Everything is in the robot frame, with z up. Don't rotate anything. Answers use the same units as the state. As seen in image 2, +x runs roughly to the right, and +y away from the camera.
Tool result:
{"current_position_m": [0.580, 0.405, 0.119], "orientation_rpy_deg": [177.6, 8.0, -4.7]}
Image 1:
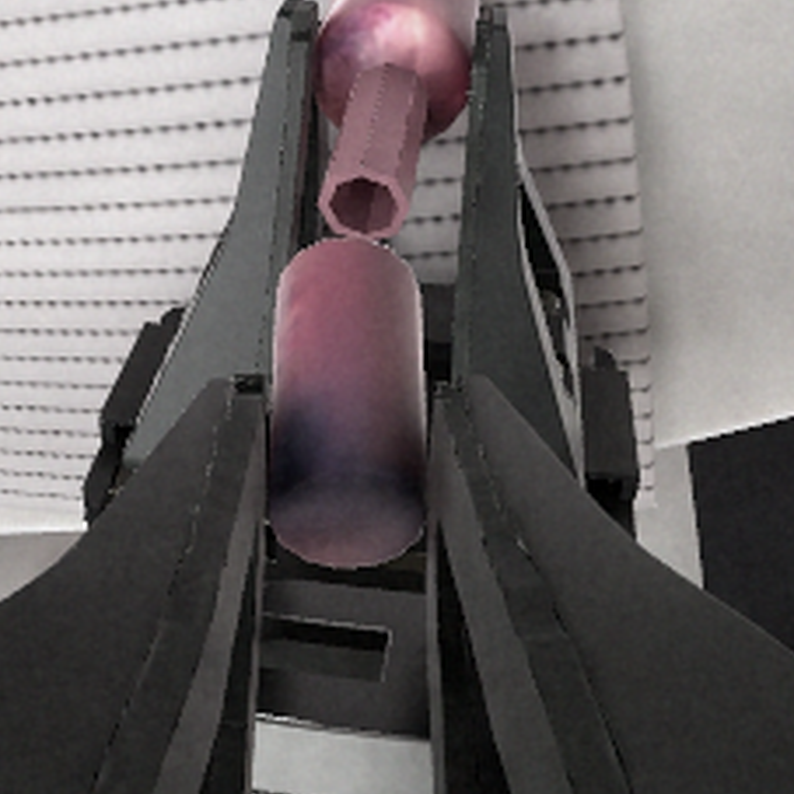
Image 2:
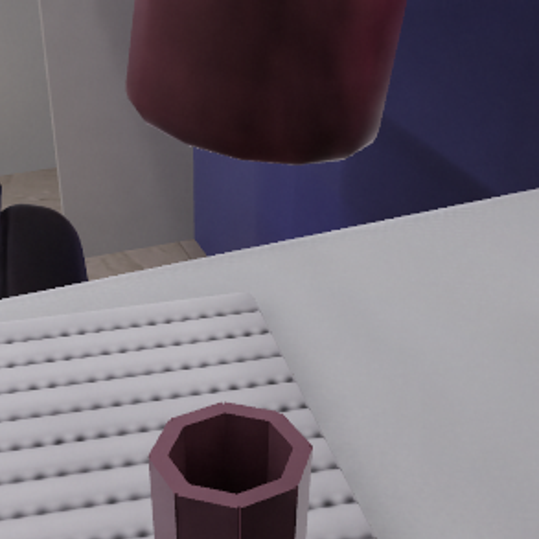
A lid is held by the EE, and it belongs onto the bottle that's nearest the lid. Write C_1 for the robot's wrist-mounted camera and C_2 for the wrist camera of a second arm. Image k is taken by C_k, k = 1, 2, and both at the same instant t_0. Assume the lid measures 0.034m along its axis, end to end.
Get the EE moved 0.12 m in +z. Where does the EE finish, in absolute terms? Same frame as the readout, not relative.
[0.580, 0.405, 0.239]
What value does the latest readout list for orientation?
[177.6, 8.0, -4.7]
